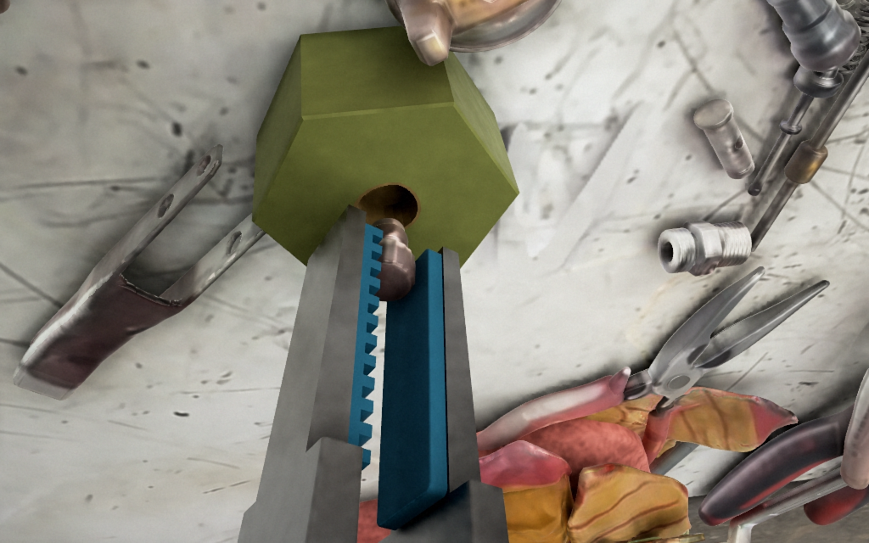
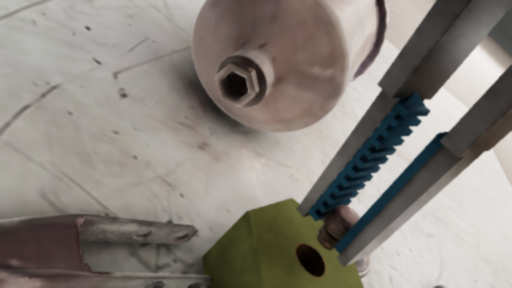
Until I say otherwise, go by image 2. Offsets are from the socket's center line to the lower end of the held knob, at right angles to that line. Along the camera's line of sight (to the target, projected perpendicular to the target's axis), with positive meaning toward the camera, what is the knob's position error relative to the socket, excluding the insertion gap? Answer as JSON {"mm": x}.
{"mm": -1.4}
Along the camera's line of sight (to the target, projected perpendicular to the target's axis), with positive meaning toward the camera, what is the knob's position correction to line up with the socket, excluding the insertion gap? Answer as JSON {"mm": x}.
{"mm": 1.4}
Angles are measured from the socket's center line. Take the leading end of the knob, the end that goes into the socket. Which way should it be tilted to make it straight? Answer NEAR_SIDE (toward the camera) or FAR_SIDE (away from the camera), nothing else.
NEAR_SIDE
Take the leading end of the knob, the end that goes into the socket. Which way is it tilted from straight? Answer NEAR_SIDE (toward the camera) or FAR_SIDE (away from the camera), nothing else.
FAR_SIDE
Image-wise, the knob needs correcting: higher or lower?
Lower
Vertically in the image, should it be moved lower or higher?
Lower
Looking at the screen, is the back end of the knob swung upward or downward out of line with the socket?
upward
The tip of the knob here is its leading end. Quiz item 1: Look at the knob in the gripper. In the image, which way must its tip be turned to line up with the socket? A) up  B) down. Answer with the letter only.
A
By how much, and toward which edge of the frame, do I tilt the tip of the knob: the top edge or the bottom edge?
6° toward the top edge
